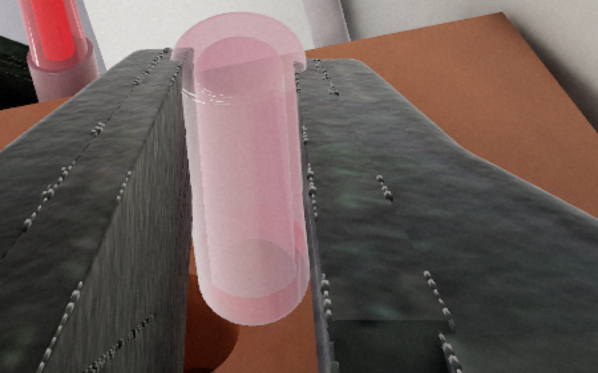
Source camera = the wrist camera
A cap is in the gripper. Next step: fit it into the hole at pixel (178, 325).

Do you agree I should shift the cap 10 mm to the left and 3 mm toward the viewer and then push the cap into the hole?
No. Tilt the cap's tail end 4° away from the viewer, pivoting on its leading end. Then make that move, and push it straight in.
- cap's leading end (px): (253, 275)
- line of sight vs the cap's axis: 31°
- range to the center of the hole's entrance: 11.2 cm
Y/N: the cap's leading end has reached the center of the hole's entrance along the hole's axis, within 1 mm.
no
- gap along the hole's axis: 4 mm
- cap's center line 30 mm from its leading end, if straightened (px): (241, 101)
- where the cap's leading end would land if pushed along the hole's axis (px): (255, 292)
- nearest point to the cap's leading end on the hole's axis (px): (175, 309)
